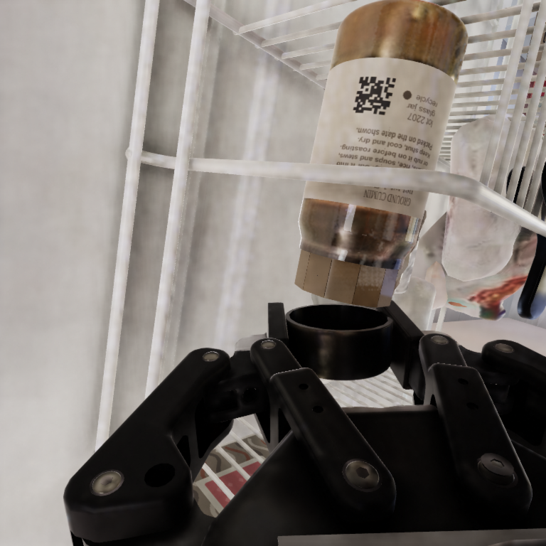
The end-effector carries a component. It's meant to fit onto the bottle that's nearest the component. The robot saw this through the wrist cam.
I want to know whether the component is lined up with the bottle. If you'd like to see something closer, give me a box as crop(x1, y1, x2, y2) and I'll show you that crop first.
crop(270, 250, 440, 420)
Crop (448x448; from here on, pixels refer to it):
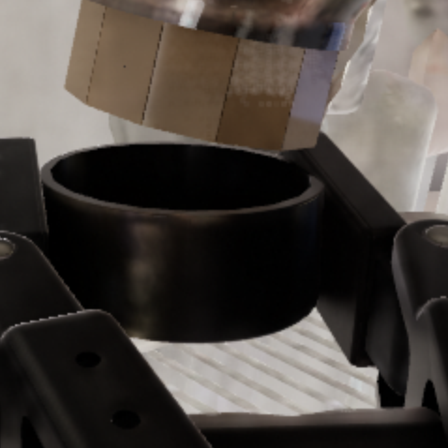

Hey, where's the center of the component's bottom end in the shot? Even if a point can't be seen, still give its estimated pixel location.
(178, 172)

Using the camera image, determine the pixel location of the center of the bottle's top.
(188, 112)

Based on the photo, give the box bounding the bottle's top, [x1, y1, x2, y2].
[66, 80, 315, 150]

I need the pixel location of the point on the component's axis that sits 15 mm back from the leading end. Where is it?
(176, 264)

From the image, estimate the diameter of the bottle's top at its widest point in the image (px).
255 px

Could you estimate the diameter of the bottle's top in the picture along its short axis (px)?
43 px

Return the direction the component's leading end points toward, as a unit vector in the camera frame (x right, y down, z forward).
[-0.01, -0.99, -0.15]

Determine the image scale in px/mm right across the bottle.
6.6

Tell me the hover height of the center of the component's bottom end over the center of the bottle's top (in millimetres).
10.2 mm

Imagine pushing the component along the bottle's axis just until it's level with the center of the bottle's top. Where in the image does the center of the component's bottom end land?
(191, 110)

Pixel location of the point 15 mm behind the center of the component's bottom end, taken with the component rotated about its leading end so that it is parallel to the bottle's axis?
(158, 262)

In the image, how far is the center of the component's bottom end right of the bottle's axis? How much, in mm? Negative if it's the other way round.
0.4

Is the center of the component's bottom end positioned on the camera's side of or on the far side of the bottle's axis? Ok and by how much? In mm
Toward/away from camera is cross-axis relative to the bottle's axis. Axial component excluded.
far side, 2.6 mm

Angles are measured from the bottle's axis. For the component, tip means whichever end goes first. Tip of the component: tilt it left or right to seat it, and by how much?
Right by 11°

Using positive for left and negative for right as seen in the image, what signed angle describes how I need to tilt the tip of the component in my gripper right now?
-11°
